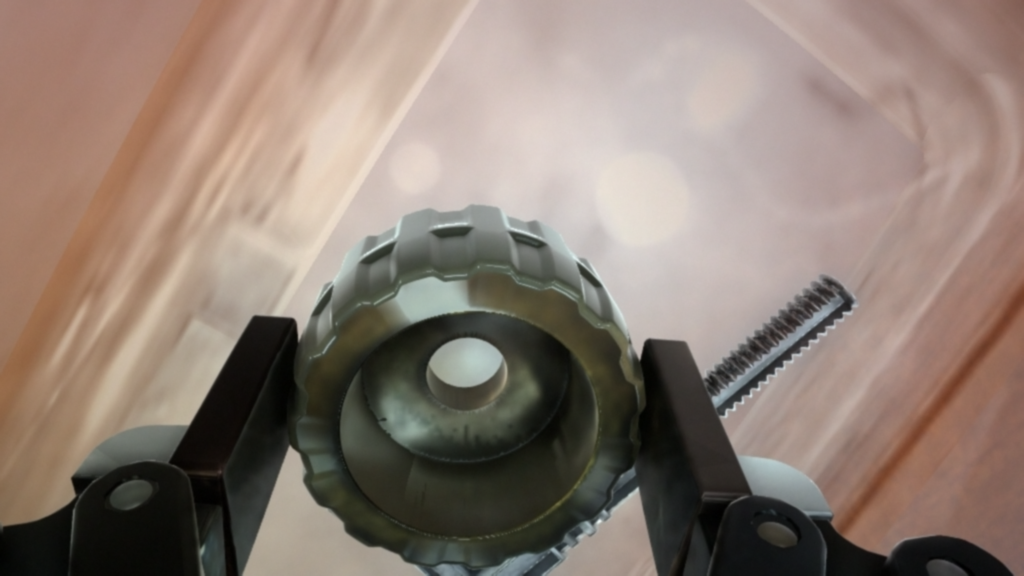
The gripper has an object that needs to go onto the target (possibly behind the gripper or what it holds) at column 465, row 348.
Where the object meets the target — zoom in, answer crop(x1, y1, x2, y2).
crop(210, 106, 680, 576)
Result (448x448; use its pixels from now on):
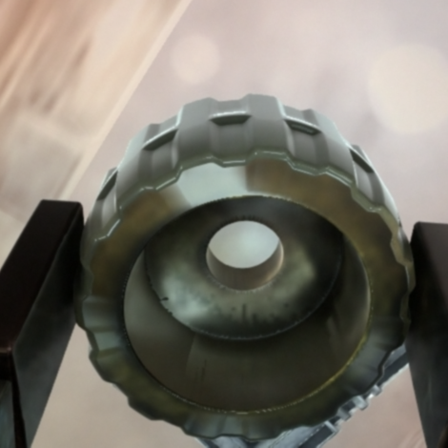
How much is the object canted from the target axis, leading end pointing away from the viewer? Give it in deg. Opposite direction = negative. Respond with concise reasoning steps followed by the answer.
If it were straight, the object would be seen about 22° from end-on
It's seen about 26° from end-on
Its rear end leans 26 - 22 = 4° away from the viewer, so its leading end points toward the viewer
So: -4
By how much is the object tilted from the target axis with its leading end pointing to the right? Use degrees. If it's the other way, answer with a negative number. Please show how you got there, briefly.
Leading end at (243, 234)
20 mm back along its center line: (247, 282)
If it were straight, that would be at (243, 275)
The difference has a component of 3.1 px to the right
At about 5.55 px/mm, that's 3.1 / 5.55 = 0.6 mm
Its rear end leans asin(0.6 / 20) = 2° that way, so its leading end points to the left
So: -2
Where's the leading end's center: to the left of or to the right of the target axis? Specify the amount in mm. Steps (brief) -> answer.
Leading end at (243, 234), target at (243, 231)
Gap along the axis ≈ 3.0 mm
Pushed straight on, it lands at (243, 228)
Its miss has a component of 0.5 px to the left
Scale that way ≈ 4.69 px/mm
Offset = 0.5 / 4.69 = 0.1 mm
So: 0.1 mm left
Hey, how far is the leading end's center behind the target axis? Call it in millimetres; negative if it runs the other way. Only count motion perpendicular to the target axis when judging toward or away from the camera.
-0.5
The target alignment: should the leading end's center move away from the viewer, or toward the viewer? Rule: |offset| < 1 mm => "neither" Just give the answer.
neither
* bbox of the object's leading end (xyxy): [95, 93, 385, 355]
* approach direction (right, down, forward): [-0.07, -0.28, 0.96]
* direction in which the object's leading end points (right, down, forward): [-0.10, -0.35, 0.93]
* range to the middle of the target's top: 14.2 cm
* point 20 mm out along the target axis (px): (244, 270)
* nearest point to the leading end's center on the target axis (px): (243, 236)
